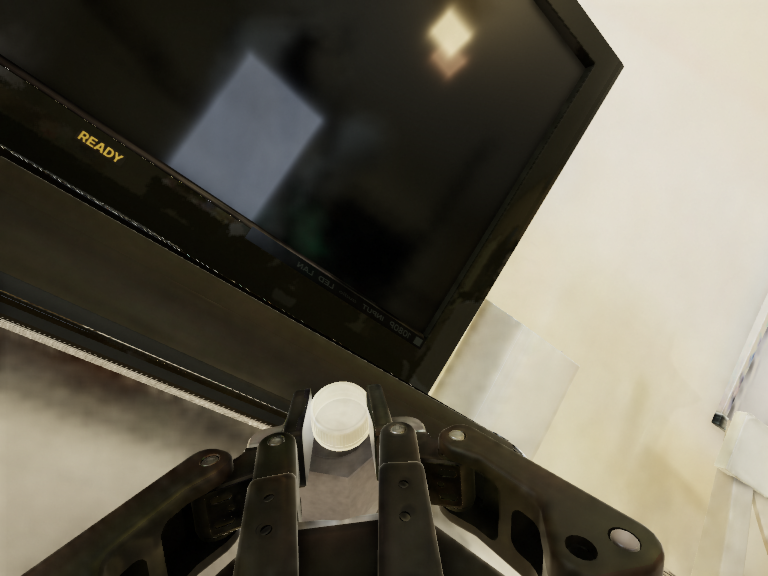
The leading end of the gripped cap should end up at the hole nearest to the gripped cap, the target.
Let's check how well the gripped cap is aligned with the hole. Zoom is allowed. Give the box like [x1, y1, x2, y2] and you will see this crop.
[290, 370, 430, 510]
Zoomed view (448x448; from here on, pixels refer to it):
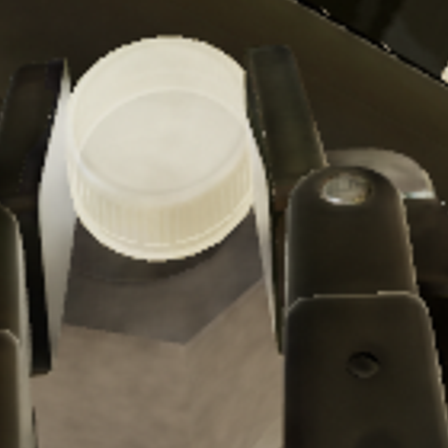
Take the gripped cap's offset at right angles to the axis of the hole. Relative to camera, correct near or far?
Far
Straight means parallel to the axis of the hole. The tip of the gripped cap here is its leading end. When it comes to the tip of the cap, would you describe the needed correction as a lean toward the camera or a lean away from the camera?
Toward
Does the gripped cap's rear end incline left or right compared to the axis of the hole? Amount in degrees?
1° left
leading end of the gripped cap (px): [166, 167]
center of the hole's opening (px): [144, 204]
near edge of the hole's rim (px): [147, 281]
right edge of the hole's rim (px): [242, 192]
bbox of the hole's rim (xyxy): [44, 138, 243, 281]
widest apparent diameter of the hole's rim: 201 px
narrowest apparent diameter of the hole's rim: 141 px
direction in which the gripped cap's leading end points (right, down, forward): [-0.02, 0.79, 0.61]
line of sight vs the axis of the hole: 48°
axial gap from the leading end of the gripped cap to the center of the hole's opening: 8.1 mm
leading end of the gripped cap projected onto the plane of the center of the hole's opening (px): [168, 213]
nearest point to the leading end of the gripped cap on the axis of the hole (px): [141, 158]
